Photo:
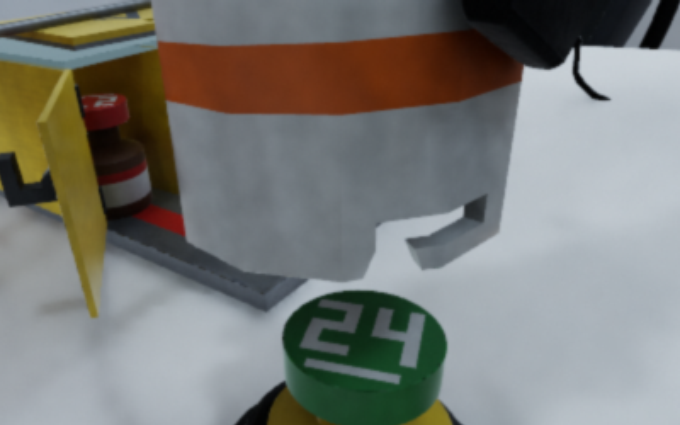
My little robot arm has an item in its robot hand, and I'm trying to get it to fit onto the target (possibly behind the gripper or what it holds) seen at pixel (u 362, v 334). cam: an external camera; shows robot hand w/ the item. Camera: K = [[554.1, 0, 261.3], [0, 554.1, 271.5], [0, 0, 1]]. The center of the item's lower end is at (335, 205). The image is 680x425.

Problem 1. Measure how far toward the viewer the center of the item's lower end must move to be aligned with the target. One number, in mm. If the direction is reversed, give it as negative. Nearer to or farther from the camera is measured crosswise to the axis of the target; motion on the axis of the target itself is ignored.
13.5

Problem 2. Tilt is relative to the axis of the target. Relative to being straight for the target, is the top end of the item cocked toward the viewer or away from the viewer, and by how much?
Away from the viewer, 3°

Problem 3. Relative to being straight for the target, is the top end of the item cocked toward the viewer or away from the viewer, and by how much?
Away from the viewer, 3°

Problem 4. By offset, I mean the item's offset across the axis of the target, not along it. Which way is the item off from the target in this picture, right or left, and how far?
Left, 6.3 mm

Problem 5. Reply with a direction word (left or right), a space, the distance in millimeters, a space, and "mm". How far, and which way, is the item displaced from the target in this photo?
left 6.3 mm
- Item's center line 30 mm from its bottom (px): (334, 49)
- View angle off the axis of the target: 52 degrees
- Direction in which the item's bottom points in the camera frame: [0.07, 0.88, 0.48]
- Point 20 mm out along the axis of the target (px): (366, 249)
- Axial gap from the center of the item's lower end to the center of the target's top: 22.5 mm
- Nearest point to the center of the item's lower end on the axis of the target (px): (367, 237)
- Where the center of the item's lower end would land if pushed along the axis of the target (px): (334, 295)
